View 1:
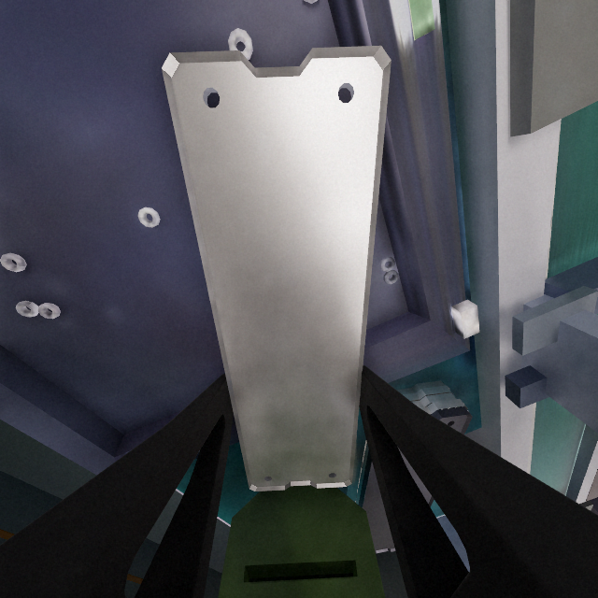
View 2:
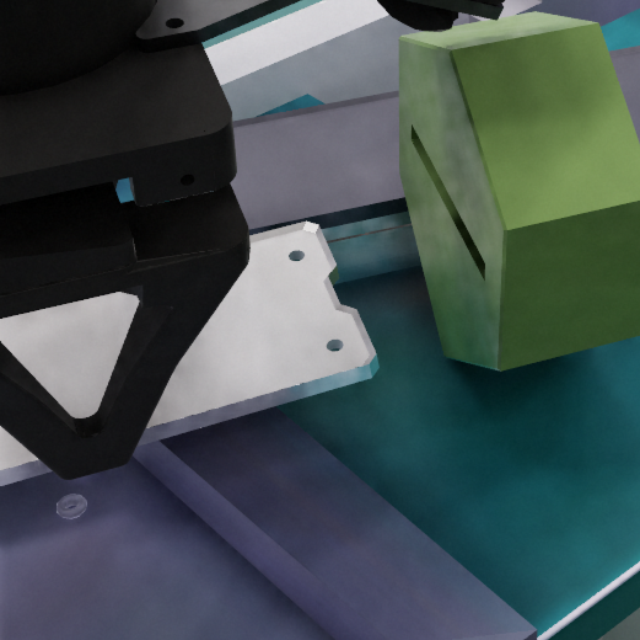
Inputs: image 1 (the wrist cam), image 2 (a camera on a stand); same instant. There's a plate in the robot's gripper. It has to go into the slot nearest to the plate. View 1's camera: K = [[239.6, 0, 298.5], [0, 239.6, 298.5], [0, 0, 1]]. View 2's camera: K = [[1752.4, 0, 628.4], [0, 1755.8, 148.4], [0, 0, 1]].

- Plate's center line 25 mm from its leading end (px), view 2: (244, 321)
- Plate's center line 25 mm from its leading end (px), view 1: (299, 453)
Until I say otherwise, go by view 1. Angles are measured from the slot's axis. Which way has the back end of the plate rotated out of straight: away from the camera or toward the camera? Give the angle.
Away from the camera, 3°
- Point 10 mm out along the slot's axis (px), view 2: (405, 207)
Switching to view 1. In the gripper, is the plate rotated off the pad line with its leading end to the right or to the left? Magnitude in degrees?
0°
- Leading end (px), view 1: (300, 484)
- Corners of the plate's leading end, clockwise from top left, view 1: (253, 482), (348, 477), (350, 486), (252, 492)
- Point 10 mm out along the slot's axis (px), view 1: (299, 562)
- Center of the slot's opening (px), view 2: (446, 199)
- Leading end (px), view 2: (348, 293)
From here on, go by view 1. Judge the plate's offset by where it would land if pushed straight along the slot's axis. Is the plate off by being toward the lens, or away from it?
Away from the lens, 24.1 mm.
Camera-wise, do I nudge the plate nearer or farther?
nearer
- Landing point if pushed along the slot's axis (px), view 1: (301, 507)
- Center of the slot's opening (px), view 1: (300, 571)
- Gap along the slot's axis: 23.6 mm
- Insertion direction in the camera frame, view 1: [0.03, 0.89, 0.46]
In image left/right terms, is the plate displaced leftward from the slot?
No
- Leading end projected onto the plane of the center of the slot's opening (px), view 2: (443, 271)
